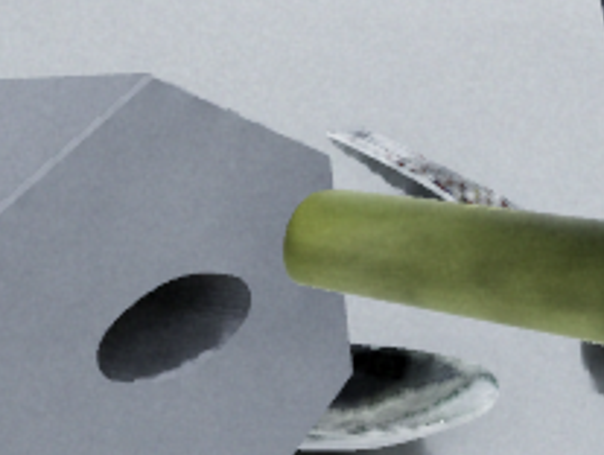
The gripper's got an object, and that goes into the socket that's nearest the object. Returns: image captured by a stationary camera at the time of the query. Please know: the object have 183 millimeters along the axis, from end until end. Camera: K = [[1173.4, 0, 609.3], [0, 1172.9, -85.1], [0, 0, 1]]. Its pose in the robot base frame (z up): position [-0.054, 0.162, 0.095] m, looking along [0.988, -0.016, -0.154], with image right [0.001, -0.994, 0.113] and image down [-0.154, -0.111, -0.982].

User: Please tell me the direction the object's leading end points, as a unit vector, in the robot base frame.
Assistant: [0.49, 0.85, -0.20]
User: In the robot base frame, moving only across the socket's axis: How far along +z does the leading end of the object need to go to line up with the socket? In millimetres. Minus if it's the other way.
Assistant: -9
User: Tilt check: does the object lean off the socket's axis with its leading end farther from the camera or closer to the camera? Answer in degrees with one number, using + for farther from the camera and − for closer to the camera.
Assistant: -6
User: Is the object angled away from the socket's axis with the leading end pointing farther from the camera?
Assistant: No
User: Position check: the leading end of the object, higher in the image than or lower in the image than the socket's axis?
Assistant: Higher
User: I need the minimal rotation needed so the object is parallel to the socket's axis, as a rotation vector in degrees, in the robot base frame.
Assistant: [-5, 2, -4]
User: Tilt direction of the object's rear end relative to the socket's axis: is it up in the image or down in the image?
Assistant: Down
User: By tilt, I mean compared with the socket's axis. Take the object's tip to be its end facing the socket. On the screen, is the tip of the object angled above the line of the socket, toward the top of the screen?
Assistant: Yes
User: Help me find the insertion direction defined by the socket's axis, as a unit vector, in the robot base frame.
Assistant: [0.54, 0.79, -0.28]
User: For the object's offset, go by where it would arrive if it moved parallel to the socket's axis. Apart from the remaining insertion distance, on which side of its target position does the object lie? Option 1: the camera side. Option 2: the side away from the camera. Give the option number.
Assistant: 1
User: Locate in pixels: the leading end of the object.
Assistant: (316, 233)
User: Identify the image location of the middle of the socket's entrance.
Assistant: (178, 326)
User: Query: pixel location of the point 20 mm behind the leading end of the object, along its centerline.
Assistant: (532, 266)
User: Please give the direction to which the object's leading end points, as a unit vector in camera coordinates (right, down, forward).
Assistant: [-0.87, 0.02, 0.50]
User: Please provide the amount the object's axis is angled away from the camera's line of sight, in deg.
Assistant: 48°
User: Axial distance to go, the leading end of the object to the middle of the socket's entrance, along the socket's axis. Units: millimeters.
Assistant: 20 mm
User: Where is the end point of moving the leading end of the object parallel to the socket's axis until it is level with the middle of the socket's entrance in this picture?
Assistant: (160, 222)
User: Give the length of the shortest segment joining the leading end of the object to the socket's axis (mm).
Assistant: 9 mm
